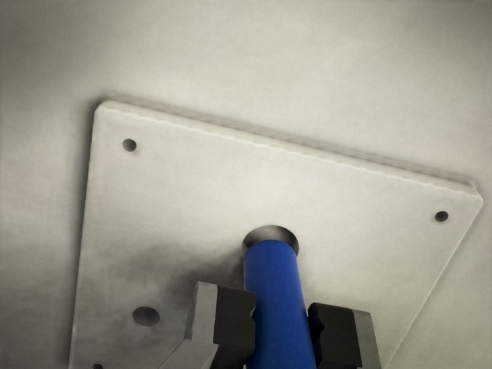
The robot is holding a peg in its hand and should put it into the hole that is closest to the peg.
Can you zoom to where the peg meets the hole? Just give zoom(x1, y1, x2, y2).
zoom(150, 139, 380, 369)
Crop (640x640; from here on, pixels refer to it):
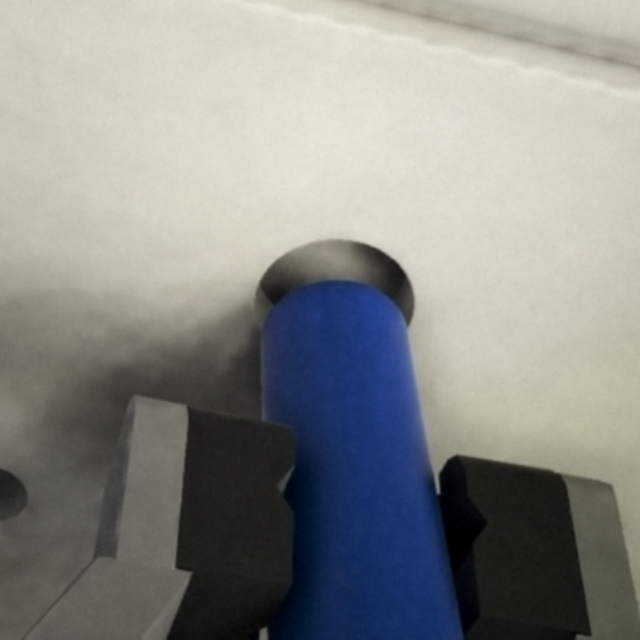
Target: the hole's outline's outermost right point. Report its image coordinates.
[413, 301]
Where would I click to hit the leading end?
[333, 337]
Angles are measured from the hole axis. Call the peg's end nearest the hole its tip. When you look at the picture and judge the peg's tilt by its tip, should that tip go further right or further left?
The tip should go further right.
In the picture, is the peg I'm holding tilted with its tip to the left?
Yes
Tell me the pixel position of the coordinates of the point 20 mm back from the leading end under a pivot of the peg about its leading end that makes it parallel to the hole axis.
[341, 469]
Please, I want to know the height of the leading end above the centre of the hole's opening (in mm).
2
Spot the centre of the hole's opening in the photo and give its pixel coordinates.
[334, 306]
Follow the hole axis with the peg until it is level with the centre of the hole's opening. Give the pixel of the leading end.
[333, 328]
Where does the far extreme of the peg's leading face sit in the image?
[337, 394]
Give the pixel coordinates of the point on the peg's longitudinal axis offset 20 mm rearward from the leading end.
[347, 468]
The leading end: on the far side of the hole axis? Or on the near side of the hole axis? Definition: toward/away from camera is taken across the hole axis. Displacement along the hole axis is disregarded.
Far side
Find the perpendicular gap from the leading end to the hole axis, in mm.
3
